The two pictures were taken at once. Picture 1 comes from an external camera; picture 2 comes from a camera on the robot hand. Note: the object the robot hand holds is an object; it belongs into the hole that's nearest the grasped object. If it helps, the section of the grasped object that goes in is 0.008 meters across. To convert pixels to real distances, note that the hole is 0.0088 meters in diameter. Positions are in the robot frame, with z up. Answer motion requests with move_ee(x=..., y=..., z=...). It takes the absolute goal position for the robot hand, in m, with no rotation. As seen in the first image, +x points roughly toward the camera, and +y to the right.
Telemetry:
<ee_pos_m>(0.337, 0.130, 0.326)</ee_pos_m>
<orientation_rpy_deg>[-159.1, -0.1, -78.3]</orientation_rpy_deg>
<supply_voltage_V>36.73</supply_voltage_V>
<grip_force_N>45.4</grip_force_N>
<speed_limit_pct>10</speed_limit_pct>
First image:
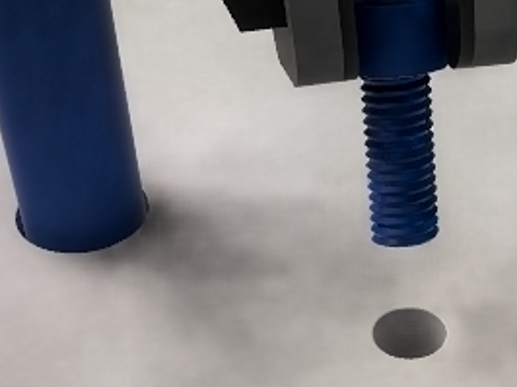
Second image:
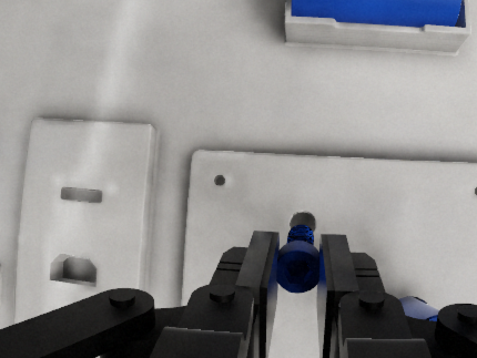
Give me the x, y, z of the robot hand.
(0.337, 0.130, 0.326)
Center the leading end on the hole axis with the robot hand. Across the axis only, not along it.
move_ee(x=0.341, y=0.130, z=0.326)
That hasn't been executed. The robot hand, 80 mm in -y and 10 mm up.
move_ee(x=0.337, y=0.050, z=0.336)
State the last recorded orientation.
[-159.1, -0.1, -78.3]
